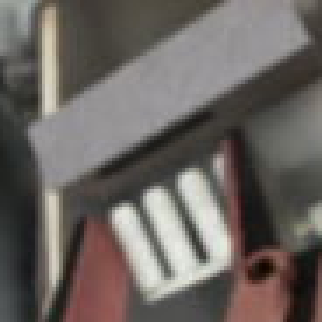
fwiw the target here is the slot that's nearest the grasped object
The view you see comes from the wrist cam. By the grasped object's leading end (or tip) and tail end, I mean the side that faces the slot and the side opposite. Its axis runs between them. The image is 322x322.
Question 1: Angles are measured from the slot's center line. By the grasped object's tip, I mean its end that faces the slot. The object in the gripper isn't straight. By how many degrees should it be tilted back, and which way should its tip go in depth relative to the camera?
4°, tip away from the camera

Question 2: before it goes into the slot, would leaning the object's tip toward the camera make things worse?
yes

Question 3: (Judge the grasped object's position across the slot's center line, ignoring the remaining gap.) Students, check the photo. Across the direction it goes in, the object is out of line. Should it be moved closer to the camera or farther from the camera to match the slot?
Farther

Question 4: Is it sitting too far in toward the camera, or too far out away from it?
Too far in toward the camera
